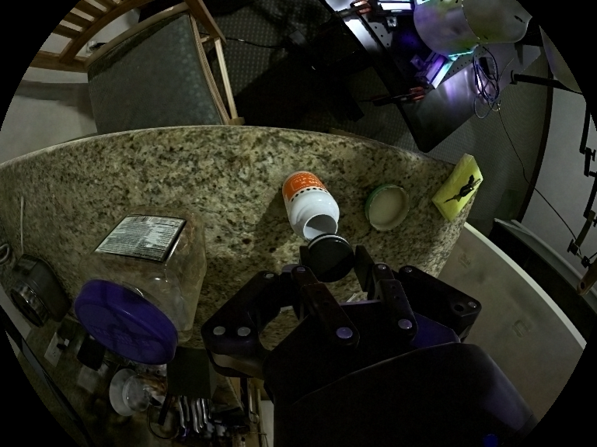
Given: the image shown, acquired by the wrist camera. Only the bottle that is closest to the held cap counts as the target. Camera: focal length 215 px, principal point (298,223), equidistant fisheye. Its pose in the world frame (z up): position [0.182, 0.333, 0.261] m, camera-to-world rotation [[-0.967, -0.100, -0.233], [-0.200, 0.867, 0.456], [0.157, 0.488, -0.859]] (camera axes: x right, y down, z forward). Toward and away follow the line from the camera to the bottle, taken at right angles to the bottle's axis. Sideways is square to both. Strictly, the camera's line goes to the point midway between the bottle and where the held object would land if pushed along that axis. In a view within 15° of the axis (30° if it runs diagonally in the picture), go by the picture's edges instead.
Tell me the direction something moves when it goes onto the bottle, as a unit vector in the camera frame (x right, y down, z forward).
[-0.16, -0.49, 0.86]

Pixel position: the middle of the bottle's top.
(320,229)

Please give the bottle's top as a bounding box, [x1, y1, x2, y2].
[303, 213, 337, 243]

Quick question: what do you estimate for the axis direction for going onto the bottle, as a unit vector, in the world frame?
[0.00, 0.00, -1.00]

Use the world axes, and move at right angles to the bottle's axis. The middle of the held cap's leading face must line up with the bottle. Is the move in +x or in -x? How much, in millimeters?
4.8 mm +x

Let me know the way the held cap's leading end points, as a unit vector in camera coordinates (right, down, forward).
[-0.06, -0.29, 0.96]

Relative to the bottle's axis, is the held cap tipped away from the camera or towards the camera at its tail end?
Towards

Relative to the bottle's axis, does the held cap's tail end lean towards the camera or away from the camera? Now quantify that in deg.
13.9 degrees towards

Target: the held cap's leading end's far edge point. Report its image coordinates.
(335,272)

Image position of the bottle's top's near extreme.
(314,214)

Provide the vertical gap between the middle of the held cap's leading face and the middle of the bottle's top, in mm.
19.4

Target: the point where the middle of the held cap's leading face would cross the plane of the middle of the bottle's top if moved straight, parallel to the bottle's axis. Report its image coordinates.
(322,242)

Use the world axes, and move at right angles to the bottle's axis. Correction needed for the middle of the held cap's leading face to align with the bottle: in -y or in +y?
-y

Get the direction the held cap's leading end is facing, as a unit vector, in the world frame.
[-0.14, 0.19, -0.97]

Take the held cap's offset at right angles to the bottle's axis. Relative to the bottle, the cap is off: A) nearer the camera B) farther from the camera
B

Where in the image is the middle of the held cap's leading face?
(327,254)

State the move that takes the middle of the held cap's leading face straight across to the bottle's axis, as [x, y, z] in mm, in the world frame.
[4.8, -13.7, 0.0]

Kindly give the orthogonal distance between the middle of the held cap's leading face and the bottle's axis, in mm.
14.5
